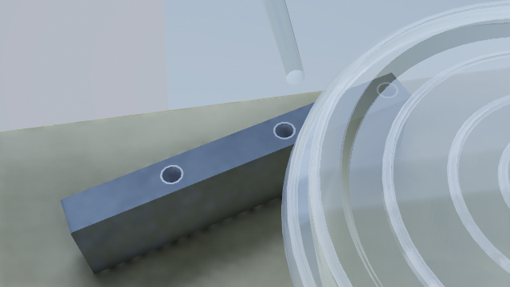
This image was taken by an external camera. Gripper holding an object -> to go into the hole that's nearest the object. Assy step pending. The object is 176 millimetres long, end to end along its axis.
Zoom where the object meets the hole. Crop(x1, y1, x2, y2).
crop(150, 0, 370, 220)
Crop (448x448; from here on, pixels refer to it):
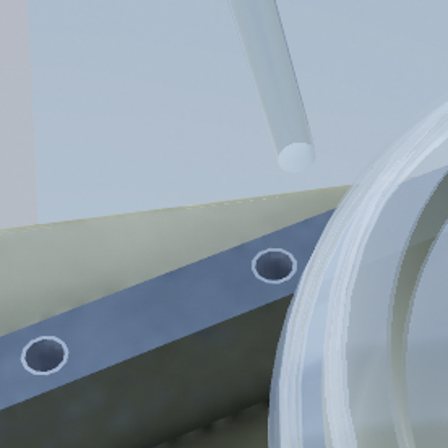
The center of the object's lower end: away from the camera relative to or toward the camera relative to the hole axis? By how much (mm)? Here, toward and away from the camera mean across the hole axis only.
Toward, 4.3 mm
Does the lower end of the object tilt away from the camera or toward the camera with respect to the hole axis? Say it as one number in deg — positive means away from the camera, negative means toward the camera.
5
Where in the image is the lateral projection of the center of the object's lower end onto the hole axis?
[273, 137]
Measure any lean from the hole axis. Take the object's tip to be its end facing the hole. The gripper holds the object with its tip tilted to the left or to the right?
The tip is tilted to the right.
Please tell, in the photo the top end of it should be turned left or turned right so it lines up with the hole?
right
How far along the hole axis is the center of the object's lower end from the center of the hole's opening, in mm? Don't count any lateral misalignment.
32.0 mm
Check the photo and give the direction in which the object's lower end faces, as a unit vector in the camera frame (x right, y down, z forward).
[0.23, 0.53, 0.82]
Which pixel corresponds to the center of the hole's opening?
[274, 265]
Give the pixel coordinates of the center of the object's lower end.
[296, 157]
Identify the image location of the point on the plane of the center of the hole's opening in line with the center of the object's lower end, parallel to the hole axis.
[294, 285]
